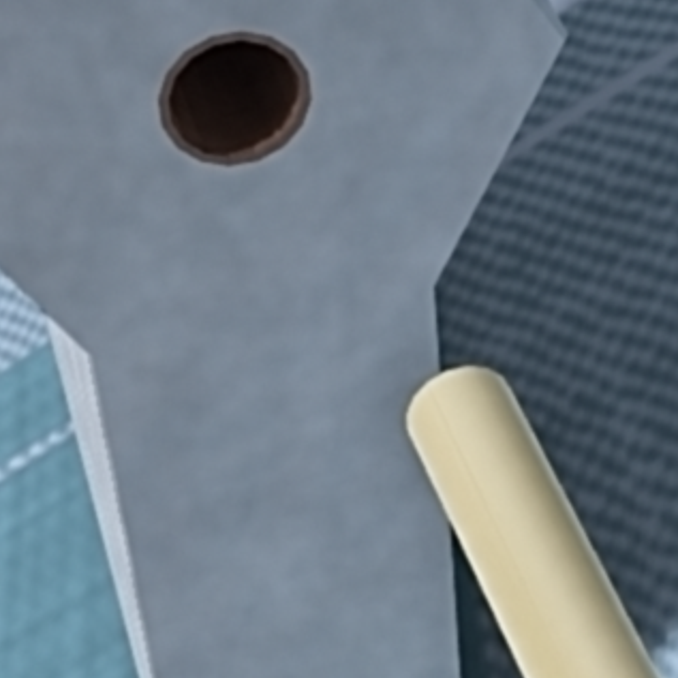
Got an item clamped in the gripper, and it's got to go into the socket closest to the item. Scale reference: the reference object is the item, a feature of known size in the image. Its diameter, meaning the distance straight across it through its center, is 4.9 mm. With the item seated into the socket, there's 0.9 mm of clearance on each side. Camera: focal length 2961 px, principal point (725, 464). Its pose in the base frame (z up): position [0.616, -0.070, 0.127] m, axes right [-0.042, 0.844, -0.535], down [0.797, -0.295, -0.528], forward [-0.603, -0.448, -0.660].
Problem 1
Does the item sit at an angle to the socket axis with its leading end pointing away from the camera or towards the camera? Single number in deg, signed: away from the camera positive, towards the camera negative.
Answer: -4
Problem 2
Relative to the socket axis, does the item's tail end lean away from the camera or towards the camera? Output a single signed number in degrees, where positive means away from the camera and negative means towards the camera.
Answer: 4
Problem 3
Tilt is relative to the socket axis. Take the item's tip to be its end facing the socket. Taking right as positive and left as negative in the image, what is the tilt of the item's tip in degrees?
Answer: -2°
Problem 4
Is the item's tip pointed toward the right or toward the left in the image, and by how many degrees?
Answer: Toward the left, 2°
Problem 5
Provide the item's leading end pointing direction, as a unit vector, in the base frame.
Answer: [-0.90, -0.43, 0.08]
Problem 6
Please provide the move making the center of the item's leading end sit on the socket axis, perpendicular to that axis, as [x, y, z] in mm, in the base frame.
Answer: [1.2, -2.6, 4.5]
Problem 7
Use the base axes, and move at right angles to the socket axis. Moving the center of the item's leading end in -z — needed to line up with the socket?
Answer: No
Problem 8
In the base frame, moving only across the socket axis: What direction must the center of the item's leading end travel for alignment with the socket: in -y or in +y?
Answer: -y
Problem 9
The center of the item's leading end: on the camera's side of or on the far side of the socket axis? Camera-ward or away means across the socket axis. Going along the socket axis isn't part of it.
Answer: Far side
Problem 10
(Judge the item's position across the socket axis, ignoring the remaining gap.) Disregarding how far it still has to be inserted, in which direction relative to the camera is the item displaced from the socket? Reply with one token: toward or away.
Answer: away
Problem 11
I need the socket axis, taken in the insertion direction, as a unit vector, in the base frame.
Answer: [-0.91, -0.42, 0.00]
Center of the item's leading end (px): (455, 402)
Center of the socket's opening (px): (235, 99)
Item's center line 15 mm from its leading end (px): (565, 624)
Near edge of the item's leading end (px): (441, 364)
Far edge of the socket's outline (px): (257, 152)
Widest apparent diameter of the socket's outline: 134 px
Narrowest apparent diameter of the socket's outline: 113 px
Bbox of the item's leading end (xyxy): [403, 359, 507, 445]
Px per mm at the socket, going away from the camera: 16.9
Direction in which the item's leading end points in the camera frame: [-0.37, -0.64, 0.68]
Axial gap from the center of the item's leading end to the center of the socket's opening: 25.1 mm
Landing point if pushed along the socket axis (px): (334, 118)
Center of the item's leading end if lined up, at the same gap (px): (344, 386)
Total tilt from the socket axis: 5°
